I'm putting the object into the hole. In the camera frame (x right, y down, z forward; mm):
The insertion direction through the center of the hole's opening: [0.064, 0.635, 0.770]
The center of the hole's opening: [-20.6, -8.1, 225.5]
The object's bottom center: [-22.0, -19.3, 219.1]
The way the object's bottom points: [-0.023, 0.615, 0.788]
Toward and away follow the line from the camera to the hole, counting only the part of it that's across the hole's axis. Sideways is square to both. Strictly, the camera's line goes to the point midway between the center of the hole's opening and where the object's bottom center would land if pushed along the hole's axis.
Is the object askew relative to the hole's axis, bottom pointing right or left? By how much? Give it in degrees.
left, 5 degrees
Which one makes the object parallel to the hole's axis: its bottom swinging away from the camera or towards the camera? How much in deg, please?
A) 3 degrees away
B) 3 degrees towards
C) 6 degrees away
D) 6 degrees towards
B
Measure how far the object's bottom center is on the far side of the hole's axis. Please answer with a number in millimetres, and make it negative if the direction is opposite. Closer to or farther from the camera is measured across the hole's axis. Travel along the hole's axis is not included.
4.6
